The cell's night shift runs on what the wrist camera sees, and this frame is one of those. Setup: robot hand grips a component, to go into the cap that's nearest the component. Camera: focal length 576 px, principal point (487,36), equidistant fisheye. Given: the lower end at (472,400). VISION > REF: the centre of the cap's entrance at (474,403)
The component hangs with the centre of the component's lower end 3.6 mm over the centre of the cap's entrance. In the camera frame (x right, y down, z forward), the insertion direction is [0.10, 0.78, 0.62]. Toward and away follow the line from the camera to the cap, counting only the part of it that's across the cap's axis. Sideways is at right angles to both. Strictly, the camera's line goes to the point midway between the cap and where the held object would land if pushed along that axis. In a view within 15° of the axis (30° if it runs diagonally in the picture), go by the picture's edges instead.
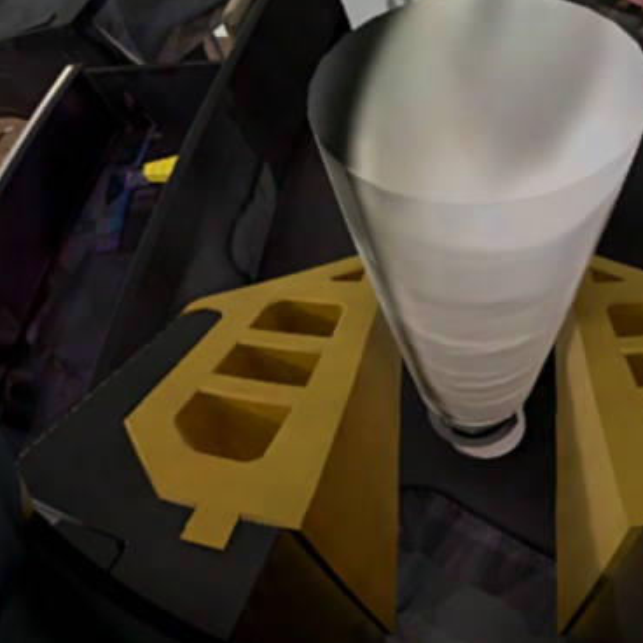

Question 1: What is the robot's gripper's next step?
Swing the component's rear end 7° left and 3° away from the camera, pivoting on its lower end. Then guide it straight in.
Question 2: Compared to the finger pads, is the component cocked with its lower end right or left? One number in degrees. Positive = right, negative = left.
-1
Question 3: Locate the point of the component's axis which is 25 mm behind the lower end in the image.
(473,369)
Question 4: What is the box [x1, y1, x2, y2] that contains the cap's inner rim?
[436, 370, 513, 438]
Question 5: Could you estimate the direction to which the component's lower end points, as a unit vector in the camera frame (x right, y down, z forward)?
[-0.03, 0.78, 0.62]
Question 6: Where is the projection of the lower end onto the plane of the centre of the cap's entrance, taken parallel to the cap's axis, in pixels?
(474,404)
